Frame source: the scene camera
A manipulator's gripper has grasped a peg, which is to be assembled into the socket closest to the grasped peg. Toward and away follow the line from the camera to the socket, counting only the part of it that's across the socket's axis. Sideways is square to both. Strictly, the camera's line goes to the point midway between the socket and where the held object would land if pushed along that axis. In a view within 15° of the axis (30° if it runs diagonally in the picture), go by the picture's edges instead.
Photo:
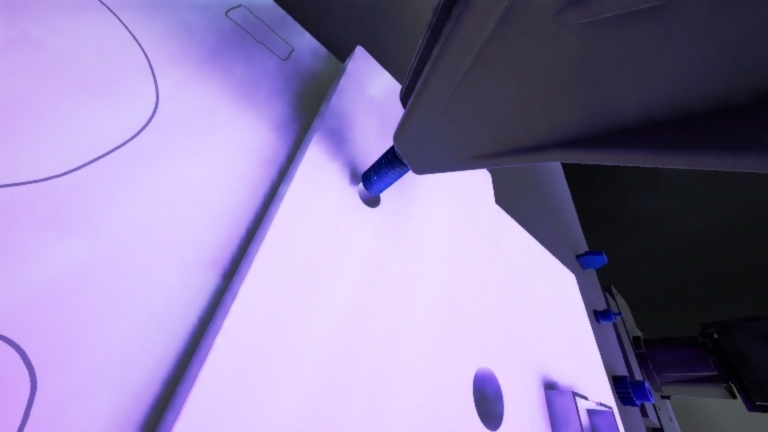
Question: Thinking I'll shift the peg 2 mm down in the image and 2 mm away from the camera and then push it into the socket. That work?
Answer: No. Swing the peg's back end 3° down in the image and 3° away from the camera, pivoting on its leading end. Then make that move, and guide it straight in.

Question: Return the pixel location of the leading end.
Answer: [371, 183]

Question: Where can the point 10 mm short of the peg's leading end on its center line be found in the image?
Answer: [392, 165]

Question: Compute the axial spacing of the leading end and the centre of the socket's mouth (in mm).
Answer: 5
